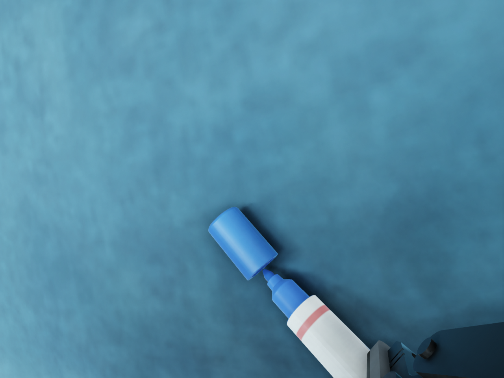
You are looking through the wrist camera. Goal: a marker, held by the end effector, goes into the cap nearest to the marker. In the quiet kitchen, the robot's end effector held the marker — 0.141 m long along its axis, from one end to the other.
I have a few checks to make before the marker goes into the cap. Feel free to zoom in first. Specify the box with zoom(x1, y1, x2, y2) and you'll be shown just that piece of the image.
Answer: zoom(230, 240, 330, 340)
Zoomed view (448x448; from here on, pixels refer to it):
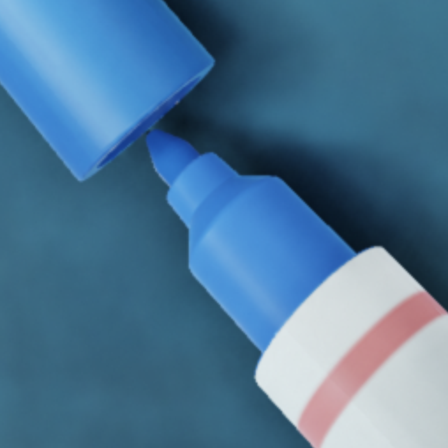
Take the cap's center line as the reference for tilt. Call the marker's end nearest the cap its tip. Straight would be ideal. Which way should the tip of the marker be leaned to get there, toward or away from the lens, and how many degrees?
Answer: Toward the lens, 18°
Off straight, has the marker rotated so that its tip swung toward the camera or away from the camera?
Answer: Away from the camera
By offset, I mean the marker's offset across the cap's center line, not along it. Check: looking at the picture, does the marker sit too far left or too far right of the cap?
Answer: Too far left
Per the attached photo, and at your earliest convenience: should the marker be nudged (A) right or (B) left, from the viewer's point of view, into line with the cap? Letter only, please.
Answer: A
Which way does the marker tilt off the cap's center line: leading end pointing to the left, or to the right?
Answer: left
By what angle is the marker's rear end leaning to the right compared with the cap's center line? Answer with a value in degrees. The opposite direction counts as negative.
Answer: 3
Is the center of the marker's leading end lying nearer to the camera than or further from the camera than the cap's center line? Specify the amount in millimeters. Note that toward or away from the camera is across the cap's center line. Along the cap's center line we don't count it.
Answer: Unclear from this view: probably between 1.0 mm nearer and 12.0 mm further. I'd look again from closer, or from another side.
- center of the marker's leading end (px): (150, 133)
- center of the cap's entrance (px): (148, 122)
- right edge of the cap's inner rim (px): (198, 77)
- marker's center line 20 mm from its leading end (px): (280, 271)
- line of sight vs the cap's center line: 87°
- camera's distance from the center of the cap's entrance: 15.8 cm
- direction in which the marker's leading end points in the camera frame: [-0.64, -0.56, 0.53]
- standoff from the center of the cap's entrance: 0.8 mm
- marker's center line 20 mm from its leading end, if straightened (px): (275, 284)
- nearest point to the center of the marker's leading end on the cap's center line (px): (153, 127)
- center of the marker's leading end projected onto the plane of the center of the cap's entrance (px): (145, 128)
